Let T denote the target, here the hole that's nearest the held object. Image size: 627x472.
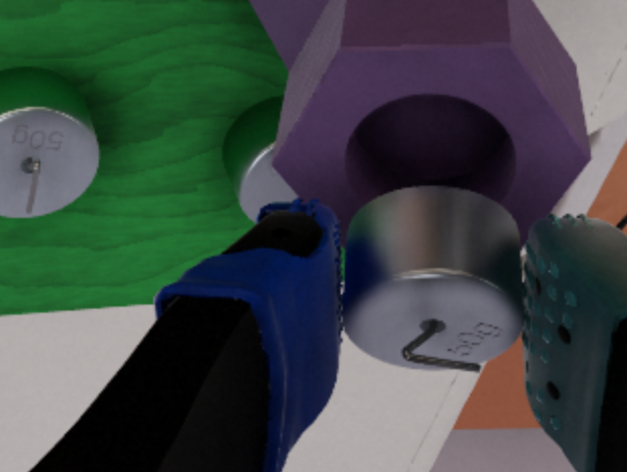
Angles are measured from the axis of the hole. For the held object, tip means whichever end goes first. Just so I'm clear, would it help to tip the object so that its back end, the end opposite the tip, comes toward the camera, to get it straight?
Yes
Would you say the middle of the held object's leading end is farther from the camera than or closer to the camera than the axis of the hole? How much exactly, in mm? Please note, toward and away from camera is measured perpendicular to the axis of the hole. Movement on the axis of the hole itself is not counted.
5 mm farther
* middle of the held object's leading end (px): x=433, y=235
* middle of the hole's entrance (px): x=430, y=164
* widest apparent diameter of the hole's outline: 172 px
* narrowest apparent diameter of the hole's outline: 135 px
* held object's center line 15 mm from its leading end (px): x=432, y=328
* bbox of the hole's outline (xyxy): [344, 94, 516, 230]
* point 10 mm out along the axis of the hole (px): x=429, y=208
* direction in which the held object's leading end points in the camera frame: [0.02, -0.72, 0.69]
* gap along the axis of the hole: 10 mm
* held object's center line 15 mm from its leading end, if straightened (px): x=432, y=311
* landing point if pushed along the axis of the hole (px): x=433, y=189
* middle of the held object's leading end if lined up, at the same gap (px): x=429, y=210
